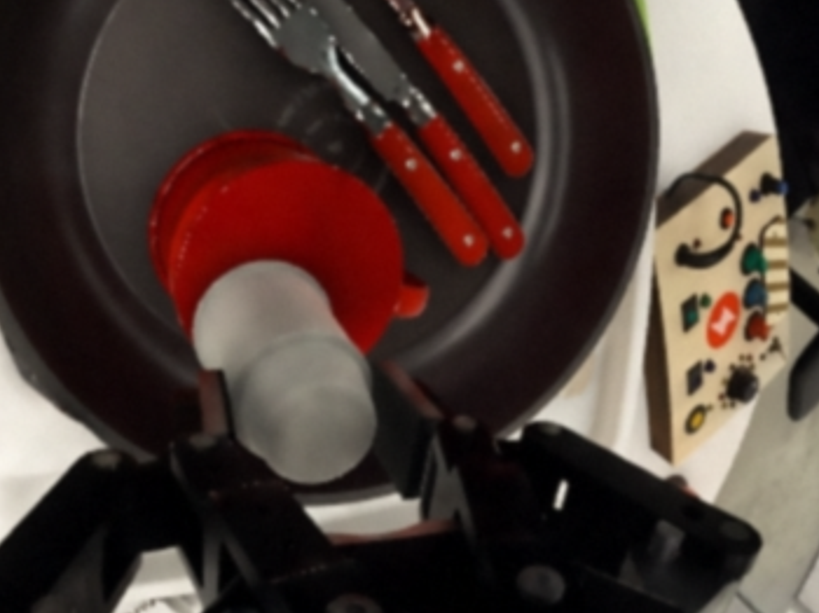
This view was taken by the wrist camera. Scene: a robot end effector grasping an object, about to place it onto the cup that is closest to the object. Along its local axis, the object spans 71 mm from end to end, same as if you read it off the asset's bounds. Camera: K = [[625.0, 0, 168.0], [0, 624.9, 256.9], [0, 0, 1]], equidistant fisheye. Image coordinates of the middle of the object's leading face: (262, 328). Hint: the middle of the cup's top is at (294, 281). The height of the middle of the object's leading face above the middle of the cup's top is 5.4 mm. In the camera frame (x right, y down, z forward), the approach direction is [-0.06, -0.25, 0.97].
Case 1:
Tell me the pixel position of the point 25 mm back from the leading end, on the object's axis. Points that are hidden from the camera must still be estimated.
(279, 359)

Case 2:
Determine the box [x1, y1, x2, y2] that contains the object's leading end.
[192, 260, 329, 390]

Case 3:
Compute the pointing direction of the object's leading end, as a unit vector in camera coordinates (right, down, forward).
[-0.06, -0.26, 0.96]

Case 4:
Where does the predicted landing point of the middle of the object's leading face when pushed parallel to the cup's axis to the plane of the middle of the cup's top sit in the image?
(259, 322)

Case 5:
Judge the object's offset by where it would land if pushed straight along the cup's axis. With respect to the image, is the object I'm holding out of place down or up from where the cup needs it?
down

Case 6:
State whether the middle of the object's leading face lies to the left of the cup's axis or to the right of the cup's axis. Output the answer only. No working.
Left

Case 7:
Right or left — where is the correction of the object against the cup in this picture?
Right

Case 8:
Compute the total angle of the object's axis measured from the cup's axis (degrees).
1
